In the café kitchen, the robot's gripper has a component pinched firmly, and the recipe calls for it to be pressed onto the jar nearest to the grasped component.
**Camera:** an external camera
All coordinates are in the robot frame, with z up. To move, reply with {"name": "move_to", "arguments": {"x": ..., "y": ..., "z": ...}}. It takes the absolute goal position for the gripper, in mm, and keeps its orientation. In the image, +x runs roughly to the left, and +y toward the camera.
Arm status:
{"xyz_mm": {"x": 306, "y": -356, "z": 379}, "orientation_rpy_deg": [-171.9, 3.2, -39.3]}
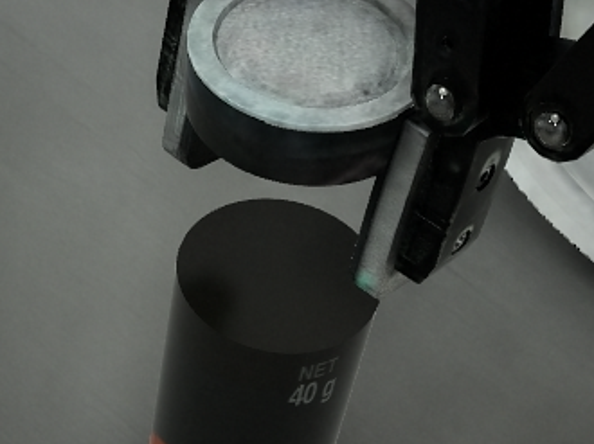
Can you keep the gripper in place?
{"name": "move_to", "arguments": {"x": 306, "y": -356, "z": 379}}
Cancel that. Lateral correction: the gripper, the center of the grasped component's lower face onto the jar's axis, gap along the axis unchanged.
{"name": "move_to", "arguments": {"x": 303, "y": -362, "z": 379}}
